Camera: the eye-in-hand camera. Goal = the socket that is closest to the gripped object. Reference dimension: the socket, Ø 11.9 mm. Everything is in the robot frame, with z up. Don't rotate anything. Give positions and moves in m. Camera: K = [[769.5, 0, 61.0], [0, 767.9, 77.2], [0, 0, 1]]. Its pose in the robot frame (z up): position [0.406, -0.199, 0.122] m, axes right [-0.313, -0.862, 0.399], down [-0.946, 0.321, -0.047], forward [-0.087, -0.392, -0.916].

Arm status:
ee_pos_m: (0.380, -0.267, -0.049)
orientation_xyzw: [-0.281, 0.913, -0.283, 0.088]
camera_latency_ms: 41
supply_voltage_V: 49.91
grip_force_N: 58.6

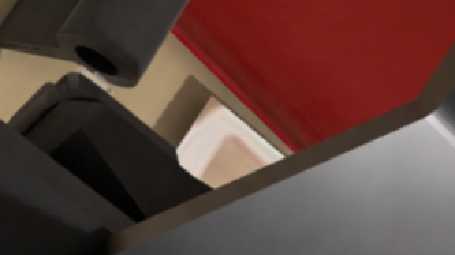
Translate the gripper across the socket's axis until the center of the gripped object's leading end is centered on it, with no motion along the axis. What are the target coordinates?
(0.382, -0.266, -0.050)
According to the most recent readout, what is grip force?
58.6 N
